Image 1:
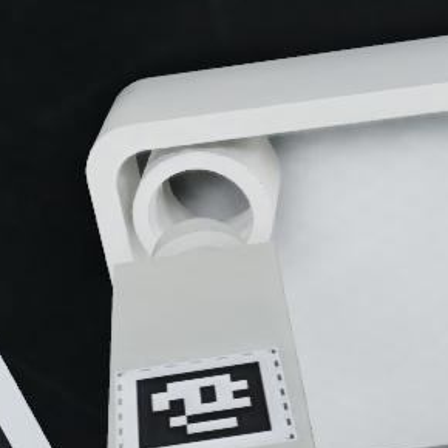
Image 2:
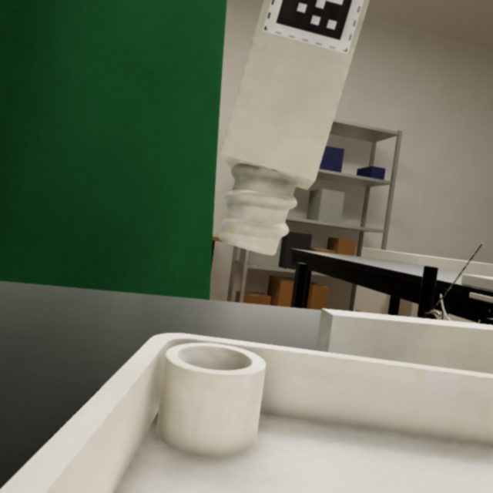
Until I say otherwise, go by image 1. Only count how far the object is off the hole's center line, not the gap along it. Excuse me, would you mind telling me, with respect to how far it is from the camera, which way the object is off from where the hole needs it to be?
Too near the camera
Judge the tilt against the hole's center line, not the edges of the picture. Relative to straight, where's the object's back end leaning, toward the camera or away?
It's leaning toward the camera.
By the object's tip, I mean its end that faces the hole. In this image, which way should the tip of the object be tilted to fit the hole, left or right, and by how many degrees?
Right, 9 degrees
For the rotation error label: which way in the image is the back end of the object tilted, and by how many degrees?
Right, 9°
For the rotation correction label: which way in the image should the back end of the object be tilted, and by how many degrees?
Left, 9°
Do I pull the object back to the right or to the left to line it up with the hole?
left
